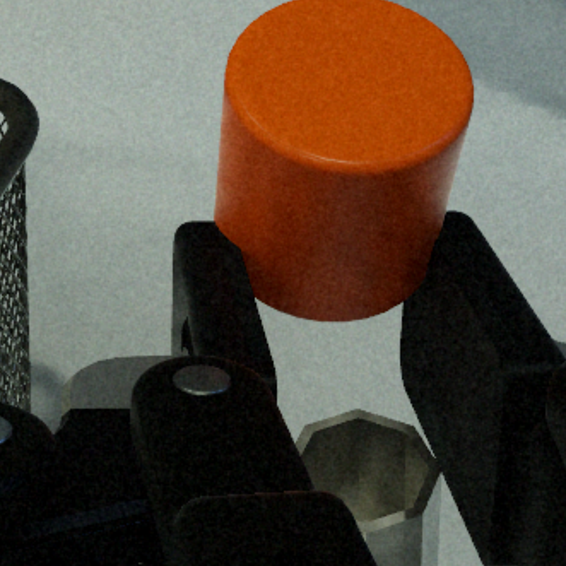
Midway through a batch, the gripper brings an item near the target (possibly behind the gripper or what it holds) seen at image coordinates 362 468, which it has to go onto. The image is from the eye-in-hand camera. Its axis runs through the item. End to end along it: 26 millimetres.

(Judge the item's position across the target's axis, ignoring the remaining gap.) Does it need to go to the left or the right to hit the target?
right
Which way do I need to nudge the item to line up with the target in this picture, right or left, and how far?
Right, 4 mm
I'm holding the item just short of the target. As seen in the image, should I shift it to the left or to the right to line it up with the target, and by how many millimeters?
To the right, 4 mm
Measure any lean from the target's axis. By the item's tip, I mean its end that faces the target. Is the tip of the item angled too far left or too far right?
Too far left
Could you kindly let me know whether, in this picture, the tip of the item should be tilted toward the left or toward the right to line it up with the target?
The tip should be tilted toward the right.
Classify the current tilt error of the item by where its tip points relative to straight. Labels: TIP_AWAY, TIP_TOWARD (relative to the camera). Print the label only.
TIP_AWAY
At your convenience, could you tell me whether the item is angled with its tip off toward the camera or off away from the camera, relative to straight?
Away
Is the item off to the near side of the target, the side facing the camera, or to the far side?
far
